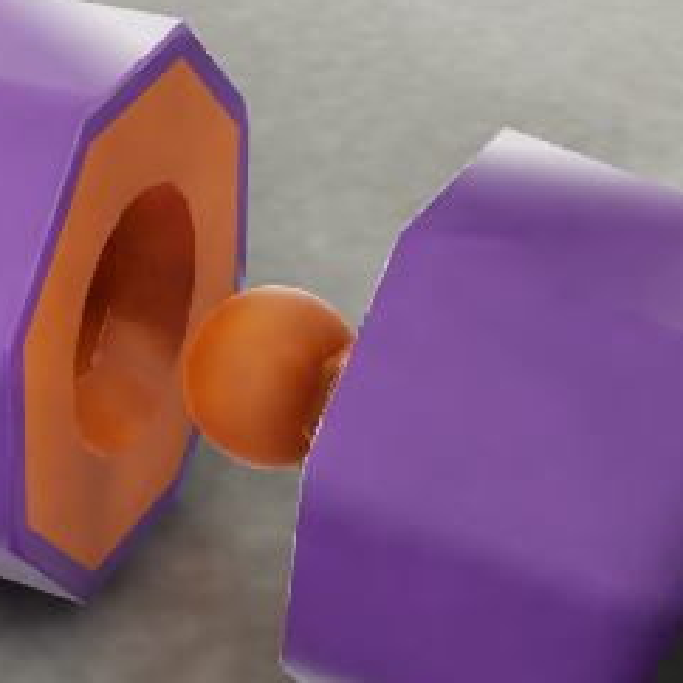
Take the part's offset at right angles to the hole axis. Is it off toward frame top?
No
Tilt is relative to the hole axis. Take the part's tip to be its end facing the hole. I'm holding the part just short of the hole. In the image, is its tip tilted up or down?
Up
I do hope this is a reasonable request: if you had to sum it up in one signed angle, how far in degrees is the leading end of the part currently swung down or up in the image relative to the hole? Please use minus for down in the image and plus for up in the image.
+4°
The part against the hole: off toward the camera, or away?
toward the camera
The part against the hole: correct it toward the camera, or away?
away
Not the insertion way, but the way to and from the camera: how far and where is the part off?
1.5 mm too close to the camera
